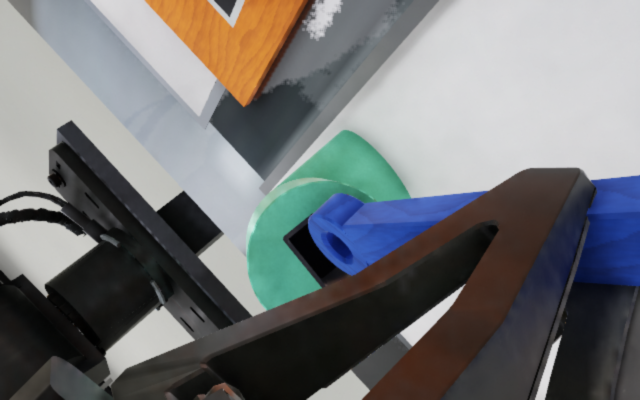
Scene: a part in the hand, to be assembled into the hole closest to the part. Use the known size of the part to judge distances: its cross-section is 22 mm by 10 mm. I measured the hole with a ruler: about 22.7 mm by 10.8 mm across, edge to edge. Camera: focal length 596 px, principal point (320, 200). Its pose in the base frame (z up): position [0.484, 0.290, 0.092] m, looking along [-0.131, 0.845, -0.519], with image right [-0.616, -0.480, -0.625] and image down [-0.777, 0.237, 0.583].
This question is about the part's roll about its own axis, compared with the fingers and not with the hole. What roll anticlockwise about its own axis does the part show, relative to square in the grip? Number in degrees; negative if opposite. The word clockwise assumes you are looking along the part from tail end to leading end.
-7

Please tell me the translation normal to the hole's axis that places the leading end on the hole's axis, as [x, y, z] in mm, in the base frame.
[-5.3, 2.3, 4.3]

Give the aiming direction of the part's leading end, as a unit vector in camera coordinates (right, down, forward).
[-0.48, 0.06, 0.87]

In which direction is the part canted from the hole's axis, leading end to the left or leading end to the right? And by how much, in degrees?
Left, 22°

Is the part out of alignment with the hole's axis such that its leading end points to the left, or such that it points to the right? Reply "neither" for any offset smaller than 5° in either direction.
Left

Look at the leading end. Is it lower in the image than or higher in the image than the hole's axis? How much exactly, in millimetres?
Higher, 7.1 mm

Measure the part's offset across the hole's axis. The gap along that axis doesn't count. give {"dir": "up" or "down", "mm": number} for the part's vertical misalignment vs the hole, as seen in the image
{"dir": "up", "mm": 7.1}

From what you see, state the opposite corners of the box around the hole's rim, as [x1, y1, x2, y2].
[286, 216, 363, 300]

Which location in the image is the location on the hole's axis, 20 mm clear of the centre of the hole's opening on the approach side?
(336, 271)

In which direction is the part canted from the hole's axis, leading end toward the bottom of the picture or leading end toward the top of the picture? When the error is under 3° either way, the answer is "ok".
Down

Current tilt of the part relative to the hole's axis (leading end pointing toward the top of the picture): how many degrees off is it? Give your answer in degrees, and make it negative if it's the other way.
-7

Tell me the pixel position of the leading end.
(329, 236)

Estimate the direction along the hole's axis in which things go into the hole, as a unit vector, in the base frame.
[0.00, 0.88, -0.47]

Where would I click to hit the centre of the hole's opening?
(325, 258)

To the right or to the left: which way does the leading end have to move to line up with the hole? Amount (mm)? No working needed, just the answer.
Left, 0.5 mm

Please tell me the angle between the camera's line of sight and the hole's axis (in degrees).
12°

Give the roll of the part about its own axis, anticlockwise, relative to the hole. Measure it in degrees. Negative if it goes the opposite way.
-1

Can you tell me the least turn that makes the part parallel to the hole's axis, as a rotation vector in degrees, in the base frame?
[-21, 4, 7]

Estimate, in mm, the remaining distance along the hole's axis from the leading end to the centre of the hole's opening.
Unclear when looking along the axis: probably 0 to 15 mm. A look from the side would help.

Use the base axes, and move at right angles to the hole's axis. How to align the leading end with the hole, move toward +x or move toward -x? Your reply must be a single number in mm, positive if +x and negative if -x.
-5.3

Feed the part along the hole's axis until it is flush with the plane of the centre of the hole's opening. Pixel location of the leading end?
(327, 234)
